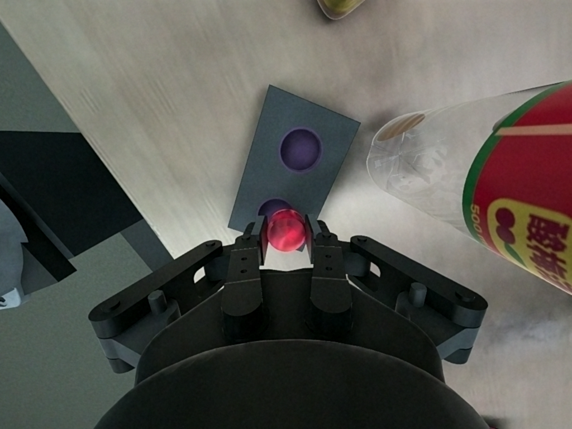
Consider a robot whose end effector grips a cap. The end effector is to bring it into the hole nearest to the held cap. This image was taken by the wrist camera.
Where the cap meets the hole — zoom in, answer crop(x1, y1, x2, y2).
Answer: crop(230, 150, 350, 270)
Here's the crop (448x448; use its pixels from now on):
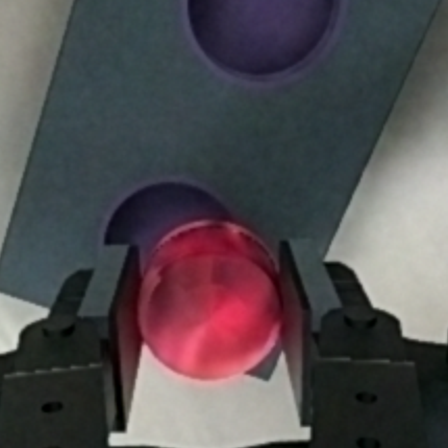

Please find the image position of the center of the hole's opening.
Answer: [171, 248]

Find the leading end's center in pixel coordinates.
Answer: [210, 285]

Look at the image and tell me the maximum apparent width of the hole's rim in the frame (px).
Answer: 136 px

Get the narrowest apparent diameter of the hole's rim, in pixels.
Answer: 128 px

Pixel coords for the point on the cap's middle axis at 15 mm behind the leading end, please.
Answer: [210, 316]

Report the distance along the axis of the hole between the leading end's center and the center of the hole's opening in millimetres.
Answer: 18.1 mm

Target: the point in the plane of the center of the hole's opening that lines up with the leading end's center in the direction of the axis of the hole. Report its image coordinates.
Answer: [211, 255]

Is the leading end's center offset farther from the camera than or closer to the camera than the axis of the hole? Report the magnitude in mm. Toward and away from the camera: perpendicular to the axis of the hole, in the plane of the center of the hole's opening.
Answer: Farther, 0.9 mm

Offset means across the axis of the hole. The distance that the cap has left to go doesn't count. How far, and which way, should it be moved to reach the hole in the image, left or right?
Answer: 9.6 mm left
